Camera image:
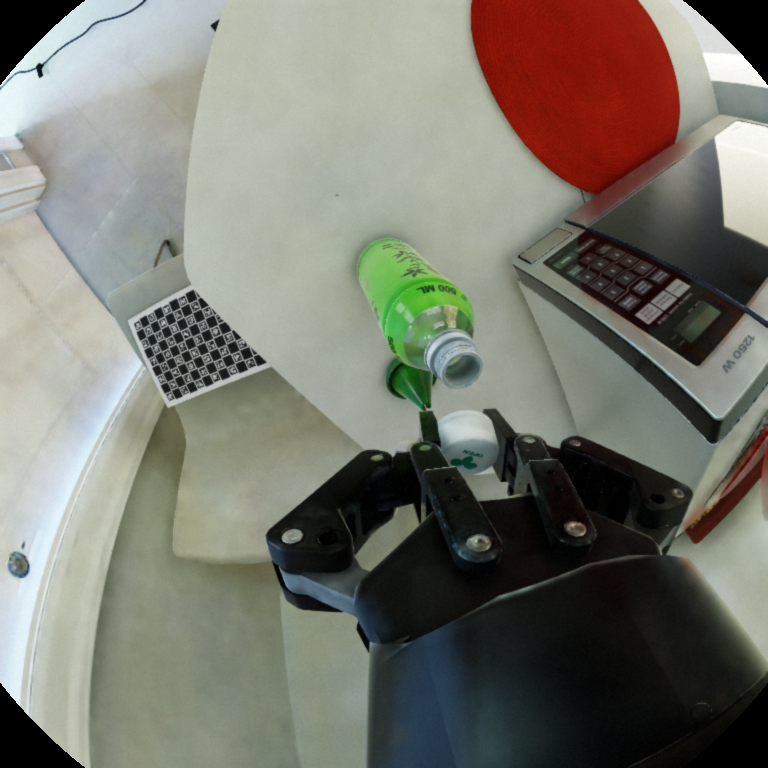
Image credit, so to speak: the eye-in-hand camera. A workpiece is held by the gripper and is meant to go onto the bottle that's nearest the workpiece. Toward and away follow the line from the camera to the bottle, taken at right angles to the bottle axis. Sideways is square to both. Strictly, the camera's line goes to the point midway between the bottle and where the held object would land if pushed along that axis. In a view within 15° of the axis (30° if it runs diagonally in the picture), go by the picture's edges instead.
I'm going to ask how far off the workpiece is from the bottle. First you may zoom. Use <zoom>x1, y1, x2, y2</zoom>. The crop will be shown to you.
<zoom>330, 300, 510, 480</zoom>
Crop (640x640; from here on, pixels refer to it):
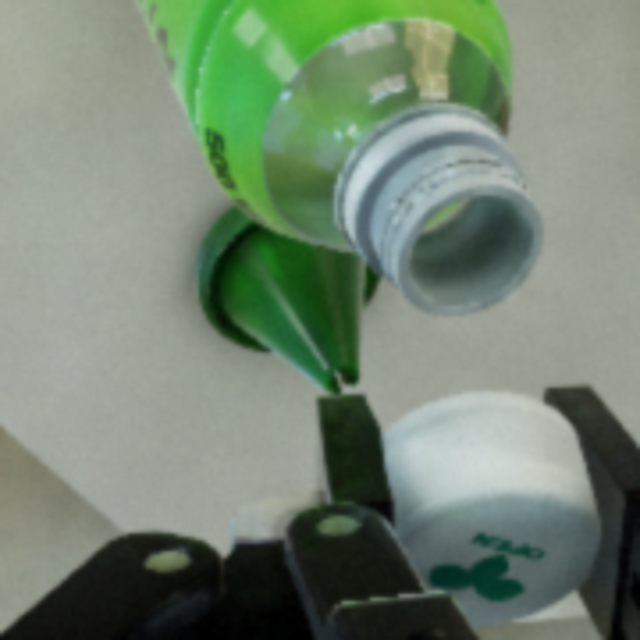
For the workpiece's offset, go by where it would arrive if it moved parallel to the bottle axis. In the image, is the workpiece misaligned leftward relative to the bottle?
Yes
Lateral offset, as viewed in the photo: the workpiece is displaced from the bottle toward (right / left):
Left
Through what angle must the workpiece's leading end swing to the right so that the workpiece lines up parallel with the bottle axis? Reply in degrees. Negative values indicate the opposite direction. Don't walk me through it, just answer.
-12
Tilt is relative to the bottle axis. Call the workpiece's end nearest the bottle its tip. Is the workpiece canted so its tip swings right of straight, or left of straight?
Right
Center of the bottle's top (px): (472, 253)
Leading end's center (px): (471, 465)
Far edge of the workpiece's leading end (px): (508, 523)
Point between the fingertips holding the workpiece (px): (453, 454)
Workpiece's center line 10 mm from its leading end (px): (482, 522)
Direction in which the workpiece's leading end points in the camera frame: [0.01, -0.64, 0.76]
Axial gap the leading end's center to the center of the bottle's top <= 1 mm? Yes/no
No
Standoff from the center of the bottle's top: 37.0 mm
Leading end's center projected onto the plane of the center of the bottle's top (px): (383, 304)
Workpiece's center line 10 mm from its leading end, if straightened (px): (499, 517)
